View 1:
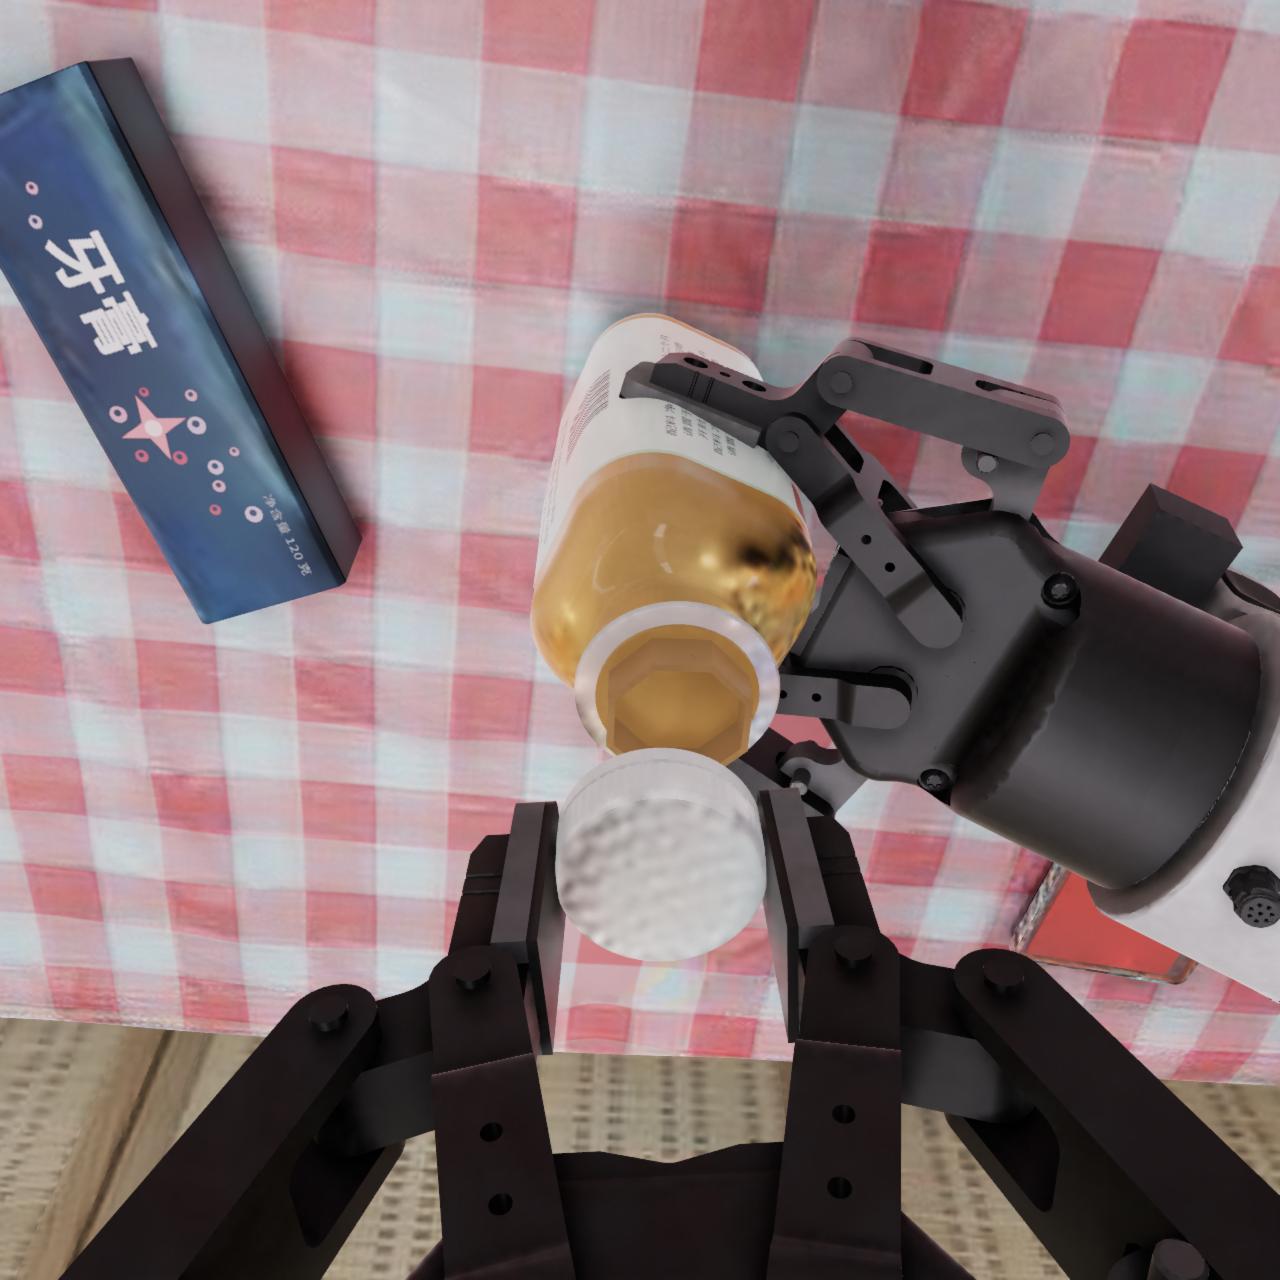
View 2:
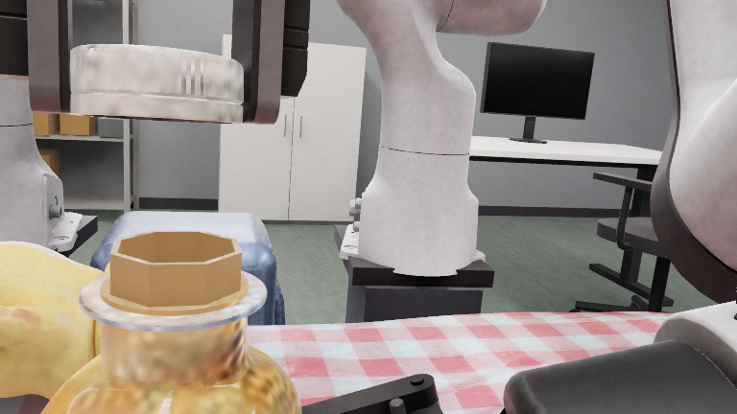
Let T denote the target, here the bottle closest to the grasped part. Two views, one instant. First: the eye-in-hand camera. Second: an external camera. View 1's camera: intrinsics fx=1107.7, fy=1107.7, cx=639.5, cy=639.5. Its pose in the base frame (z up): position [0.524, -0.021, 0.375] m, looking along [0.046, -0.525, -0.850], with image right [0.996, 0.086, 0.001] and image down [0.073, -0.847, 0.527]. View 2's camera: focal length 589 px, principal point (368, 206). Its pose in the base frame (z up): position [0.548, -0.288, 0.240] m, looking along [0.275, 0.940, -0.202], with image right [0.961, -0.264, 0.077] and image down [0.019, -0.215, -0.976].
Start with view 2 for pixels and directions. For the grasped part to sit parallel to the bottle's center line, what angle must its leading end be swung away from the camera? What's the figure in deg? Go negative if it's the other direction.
6
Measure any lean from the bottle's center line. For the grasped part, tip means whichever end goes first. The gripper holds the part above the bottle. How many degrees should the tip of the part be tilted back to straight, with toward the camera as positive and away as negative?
-6°
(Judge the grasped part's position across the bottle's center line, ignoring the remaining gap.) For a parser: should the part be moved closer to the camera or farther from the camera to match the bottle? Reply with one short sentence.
It should be moved farther from the camera.
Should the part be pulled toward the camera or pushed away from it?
pushed
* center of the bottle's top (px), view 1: (678, 725)
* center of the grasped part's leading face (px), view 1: (659, 833)
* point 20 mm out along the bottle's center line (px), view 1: (682, 791)
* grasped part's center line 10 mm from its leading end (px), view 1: (660, 869)
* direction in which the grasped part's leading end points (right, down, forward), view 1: [-0.01, -0.44, 0.90]
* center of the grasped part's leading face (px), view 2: (159, 119)
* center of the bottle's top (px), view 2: (177, 245)
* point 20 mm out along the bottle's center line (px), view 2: (178, 160)
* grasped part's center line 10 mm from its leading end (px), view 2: (159, 72)
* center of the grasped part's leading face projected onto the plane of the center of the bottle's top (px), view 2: (158, 248)
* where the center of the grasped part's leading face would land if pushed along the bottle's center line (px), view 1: (657, 733)
